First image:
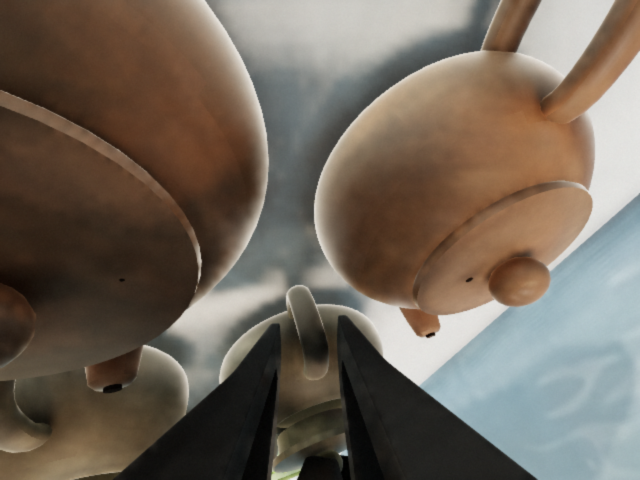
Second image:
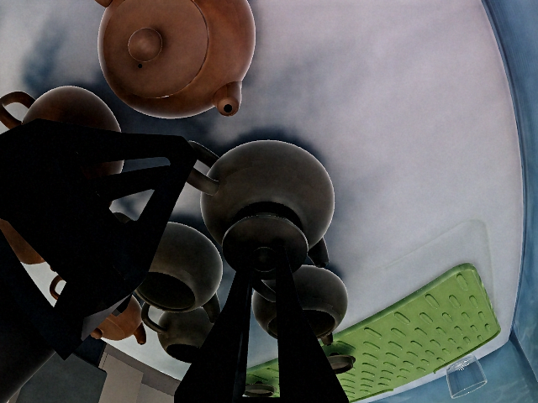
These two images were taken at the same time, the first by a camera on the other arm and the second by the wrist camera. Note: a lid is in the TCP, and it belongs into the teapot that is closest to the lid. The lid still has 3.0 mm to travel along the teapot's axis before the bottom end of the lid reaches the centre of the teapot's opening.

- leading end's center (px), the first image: (315, 425)
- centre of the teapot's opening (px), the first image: (318, 415)
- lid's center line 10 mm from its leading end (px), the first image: (322, 450)
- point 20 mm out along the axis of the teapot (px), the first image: (332, 466)
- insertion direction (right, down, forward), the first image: [-0.30, -0.70, 0.65]
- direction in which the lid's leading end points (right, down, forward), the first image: [-0.32, -0.68, 0.66]
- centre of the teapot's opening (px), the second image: (265, 231)
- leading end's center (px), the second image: (265, 238)
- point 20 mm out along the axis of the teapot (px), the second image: (264, 258)
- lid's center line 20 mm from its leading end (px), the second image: (263, 265)
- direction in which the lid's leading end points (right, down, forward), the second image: [0.03, -0.55, 0.84]
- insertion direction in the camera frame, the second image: [0.02, -0.56, 0.83]
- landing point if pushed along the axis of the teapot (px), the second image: (265, 235)
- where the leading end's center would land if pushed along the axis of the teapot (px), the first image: (313, 418)
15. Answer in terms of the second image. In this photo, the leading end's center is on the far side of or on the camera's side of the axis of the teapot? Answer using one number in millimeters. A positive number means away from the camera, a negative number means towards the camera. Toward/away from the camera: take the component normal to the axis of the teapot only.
+3
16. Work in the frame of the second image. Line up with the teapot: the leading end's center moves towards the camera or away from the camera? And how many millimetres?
towards, 3 mm
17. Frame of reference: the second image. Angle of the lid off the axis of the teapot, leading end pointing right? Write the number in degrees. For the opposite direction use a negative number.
+1
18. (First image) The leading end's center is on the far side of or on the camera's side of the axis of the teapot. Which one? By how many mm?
far side, 1 mm
